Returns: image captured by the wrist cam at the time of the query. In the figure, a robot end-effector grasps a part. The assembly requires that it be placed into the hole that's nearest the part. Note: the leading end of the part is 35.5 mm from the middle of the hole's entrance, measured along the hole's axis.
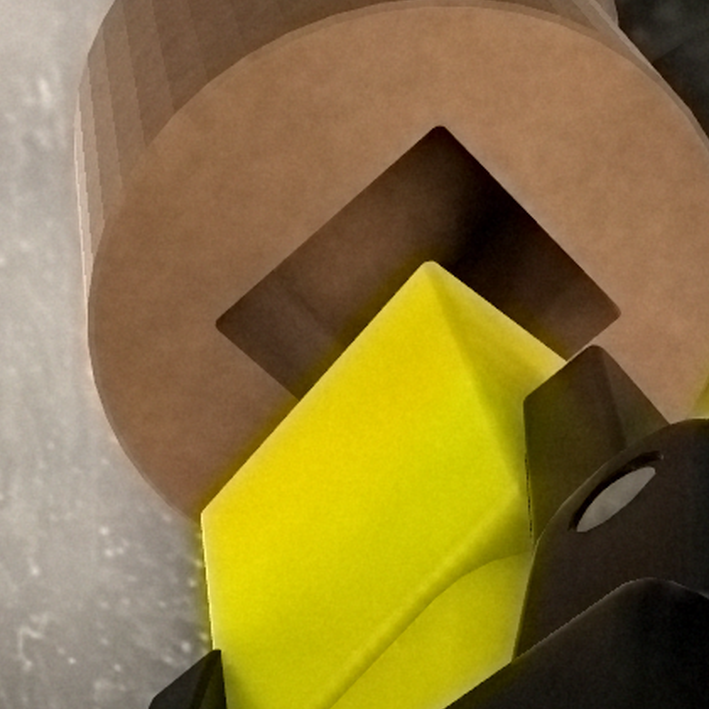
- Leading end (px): [443, 482]
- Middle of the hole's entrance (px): [422, 318]
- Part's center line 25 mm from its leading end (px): [500, 648]
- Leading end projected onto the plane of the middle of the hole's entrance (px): [372, 293]
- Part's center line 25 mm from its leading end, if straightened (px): [512, 667]
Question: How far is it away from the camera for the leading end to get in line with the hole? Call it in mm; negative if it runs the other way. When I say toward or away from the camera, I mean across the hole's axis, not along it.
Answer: 5.1
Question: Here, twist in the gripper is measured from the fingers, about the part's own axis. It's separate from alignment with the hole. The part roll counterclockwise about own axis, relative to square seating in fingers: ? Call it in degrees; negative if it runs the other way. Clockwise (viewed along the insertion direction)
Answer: 9
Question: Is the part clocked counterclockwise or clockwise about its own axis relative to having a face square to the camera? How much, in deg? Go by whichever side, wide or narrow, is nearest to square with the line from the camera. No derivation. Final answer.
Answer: Counterclockwise, 32 deg
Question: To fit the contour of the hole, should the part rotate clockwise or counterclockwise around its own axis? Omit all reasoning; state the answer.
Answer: Clockwise
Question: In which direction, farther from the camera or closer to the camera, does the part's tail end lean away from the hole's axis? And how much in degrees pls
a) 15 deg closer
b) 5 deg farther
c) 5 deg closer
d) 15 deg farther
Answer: c
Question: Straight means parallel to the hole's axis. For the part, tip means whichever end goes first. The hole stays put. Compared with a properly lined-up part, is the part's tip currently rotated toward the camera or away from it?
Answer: The tip is rotated 5° away from the camera.
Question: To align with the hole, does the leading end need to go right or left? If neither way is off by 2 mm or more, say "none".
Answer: Right
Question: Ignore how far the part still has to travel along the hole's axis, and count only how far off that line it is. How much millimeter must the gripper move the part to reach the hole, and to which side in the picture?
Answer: 3.9 mm to the right
